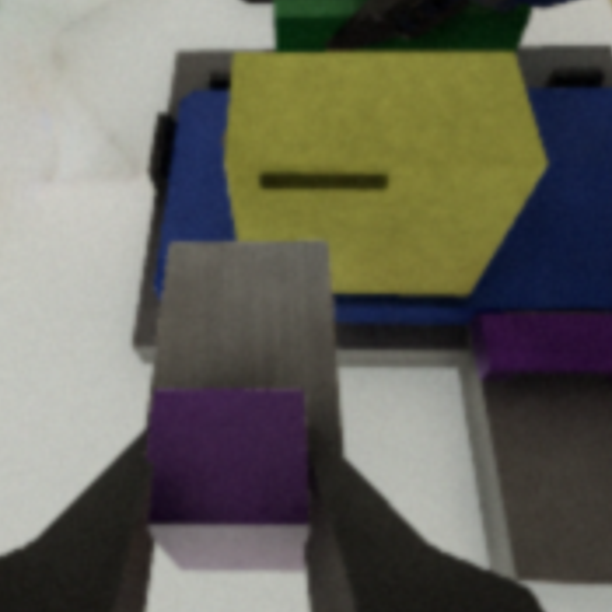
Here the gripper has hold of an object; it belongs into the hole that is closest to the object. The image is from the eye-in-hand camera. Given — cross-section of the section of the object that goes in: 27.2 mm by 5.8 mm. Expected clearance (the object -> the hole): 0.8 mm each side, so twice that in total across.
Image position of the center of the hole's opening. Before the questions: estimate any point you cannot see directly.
(323, 181)
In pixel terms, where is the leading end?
(249, 248)
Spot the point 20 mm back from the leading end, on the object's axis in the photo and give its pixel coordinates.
(245, 367)
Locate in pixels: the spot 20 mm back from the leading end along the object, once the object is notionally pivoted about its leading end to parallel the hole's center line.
(243, 371)
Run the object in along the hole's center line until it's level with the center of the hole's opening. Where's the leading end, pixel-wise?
(254, 129)
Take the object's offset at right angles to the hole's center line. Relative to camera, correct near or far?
Far
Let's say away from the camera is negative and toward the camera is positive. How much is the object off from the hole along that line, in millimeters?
+20 mm
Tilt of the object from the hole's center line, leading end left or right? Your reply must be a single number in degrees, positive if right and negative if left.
-1
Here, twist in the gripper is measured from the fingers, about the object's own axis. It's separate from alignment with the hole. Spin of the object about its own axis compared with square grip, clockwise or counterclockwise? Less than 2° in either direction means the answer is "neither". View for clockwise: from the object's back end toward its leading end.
Counterclockwise
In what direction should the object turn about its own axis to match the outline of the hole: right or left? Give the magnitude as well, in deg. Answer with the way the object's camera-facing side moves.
0°
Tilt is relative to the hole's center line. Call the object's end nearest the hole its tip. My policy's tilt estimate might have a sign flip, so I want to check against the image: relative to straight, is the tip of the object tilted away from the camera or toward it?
The tip is tilted away from the camera.
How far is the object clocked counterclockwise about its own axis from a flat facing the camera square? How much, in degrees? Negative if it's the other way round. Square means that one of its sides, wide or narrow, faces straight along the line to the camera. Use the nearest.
4
